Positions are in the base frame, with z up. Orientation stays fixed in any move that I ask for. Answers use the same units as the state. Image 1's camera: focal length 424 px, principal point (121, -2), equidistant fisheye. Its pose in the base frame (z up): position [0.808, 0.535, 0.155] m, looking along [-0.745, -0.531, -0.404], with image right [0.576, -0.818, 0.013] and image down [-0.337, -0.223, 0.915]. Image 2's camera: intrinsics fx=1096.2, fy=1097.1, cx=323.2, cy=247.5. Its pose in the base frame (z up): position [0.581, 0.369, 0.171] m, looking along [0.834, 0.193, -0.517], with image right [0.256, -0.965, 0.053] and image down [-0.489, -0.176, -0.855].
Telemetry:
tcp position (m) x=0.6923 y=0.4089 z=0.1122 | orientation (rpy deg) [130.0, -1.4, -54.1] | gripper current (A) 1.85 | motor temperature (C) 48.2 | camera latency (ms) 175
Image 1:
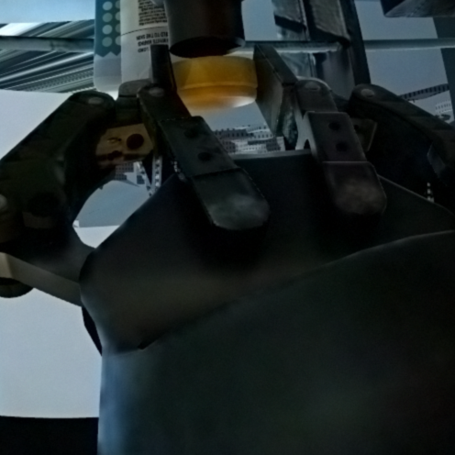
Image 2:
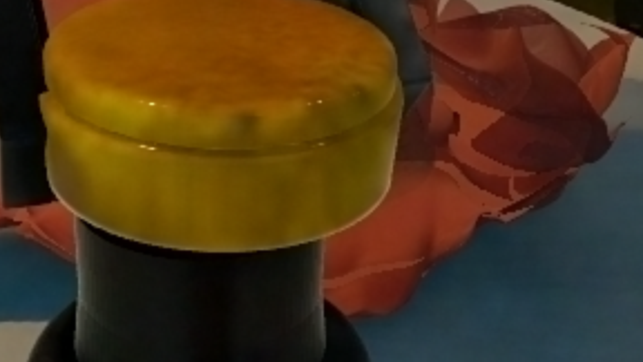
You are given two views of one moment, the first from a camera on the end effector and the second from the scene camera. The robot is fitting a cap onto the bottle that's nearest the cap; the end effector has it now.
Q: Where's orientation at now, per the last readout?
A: [130.0, -1.4, -54.1]
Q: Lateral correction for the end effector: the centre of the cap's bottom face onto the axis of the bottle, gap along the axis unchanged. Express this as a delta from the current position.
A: x=0.0045 y=0.0042 z=0.0000
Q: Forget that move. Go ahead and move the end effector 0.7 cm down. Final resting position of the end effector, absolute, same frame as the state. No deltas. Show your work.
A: Now at x=0.6923 y=0.4089 z=0.1122
Move by x=0.0000 y=0.0000 z=-0.0070
x: 0.6923 + 0.0000 = 0.6923
y: 0.4089 + 0.0000 = 0.4089
z: 0.1122 - 0.0070 = 0.1052
Final answer: x=0.6923 y=0.4089 z=0.1052
